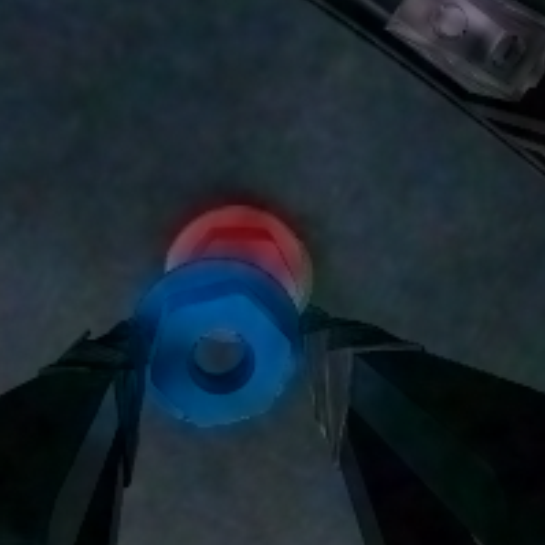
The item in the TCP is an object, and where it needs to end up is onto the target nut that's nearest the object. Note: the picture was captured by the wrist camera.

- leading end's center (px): [215, 341]
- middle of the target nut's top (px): [241, 290]
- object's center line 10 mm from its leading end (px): [220, 357]
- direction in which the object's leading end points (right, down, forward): [-0.06, -0.24, 0.97]
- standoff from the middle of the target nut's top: 26 mm
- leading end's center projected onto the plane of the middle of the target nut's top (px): [205, 298]
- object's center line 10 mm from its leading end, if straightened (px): [219, 361]
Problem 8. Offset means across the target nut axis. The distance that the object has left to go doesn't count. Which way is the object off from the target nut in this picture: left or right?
left
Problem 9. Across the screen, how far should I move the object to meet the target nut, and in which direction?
8 mm to the right
